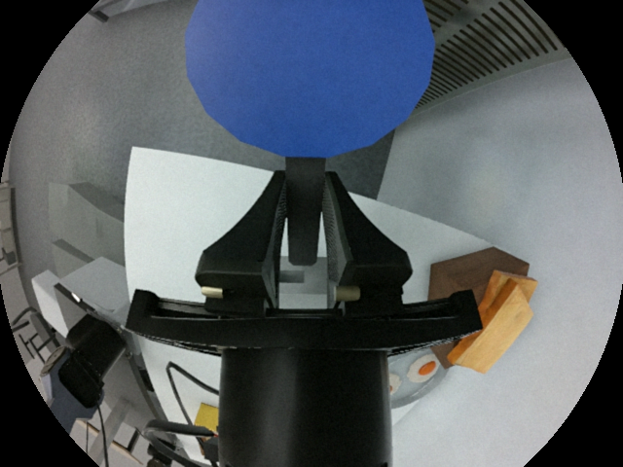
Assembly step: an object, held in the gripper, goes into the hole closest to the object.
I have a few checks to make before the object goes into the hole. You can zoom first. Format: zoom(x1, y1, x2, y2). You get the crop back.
zoom(240, 190, 350, 300)
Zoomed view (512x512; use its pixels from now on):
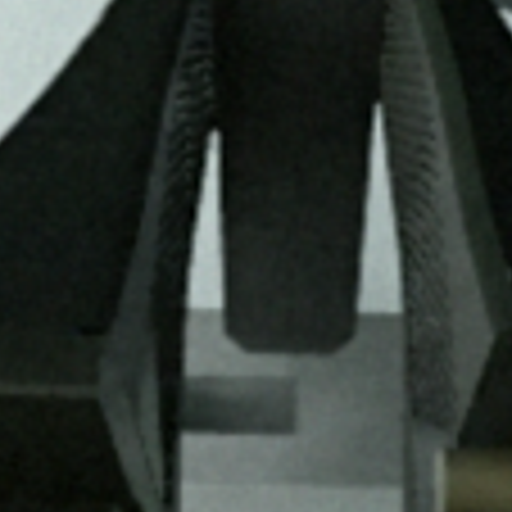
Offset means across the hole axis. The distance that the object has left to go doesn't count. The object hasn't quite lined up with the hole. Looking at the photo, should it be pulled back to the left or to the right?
It should be pulled back to the left.
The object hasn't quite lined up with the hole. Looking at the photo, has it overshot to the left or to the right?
It has overshot to the right.
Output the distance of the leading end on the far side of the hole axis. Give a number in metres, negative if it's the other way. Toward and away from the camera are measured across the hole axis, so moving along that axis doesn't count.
0.0018
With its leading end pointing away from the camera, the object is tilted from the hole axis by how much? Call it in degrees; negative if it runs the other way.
-4
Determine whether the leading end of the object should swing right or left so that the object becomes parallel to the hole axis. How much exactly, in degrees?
1° left
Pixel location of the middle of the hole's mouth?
(237,404)
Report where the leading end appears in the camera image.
(289,344)
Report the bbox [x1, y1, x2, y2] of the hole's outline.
[173, 374, 300, 436]
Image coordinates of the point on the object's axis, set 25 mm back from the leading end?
(292,228)
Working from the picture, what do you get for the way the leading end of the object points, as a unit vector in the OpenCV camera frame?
[-0.04, 0.75, 0.66]
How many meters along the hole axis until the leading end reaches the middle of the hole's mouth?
0.0150 m
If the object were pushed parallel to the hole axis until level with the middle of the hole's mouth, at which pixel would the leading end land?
(286,397)
